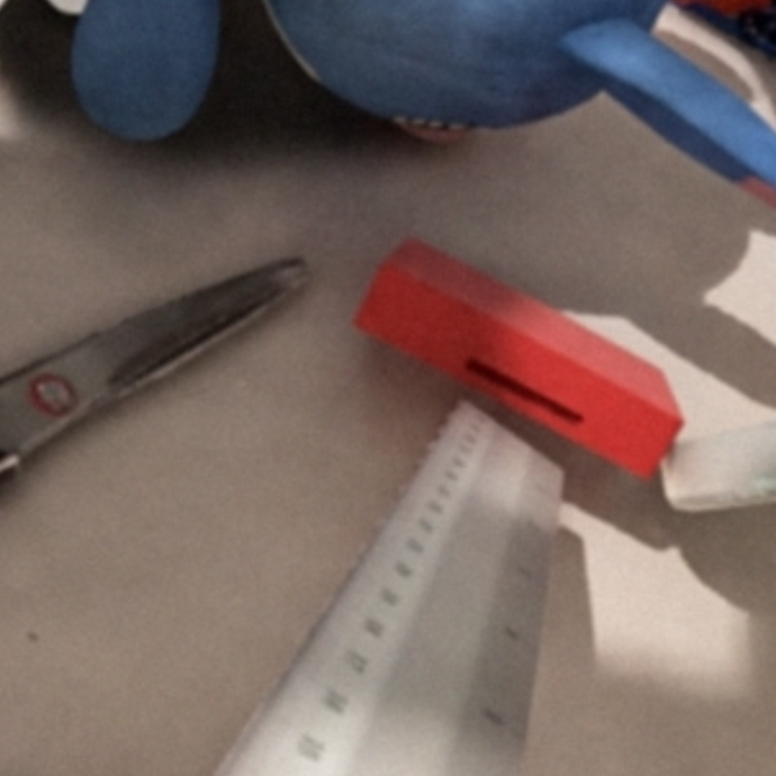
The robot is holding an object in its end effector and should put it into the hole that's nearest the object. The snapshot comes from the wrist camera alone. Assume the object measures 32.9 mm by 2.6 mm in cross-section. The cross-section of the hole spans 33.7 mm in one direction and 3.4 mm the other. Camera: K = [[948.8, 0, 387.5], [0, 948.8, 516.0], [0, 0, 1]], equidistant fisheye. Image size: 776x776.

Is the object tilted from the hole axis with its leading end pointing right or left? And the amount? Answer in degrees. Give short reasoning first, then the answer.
Leading end at (511, 438)
50 mm back along its center line: (490, 497)
If it were straight, that would be at (501, 515)
The difference has a component of 13.5 px left
At about 4.76 px/mm, that's 13.5 / 4.76 = 2.8 mm
Its back end leans asin(2.8 / 50) = 3° that way, so its leading end points right
Final answer: 3 degrees right
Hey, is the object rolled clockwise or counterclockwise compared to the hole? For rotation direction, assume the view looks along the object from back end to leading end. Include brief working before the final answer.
Across its leading end, its midline runs from (459, 401) to (562, 474)
Matched to the hole, that would run from (455, 407) to (566, 468)
So it's rolled about 7° clockwise
Final answer: Clockwise
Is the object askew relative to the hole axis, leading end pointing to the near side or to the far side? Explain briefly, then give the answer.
Leading end at (511, 438)
50 mm back along its center line: (490, 497)
If it were straight, that would be at (501, 515)
The difference has a component of 16.6 px to the near side
At about 4.38 px/mm, that's 16.6 / 4.38 = 3.8 mm
Its back end leans asin(3.8 / 50) = 4° that way, so its leading end points to the far side
Final answer: Far side
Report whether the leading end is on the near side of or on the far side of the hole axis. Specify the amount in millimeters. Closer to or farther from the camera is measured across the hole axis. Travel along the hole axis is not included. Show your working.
Leading end at (511, 438), hole at (524, 392)
Gap along the axis ≈ 2.1 mm
Pushed straight in, it lands at (511, 435)
Its miss has a component of 44.2 px to the far side
Scale that way ≈ 3.67 px/mm
Offset = 44.2 / 3.67 = 12.0 mm
Final answer: 12.0 mm to the far side
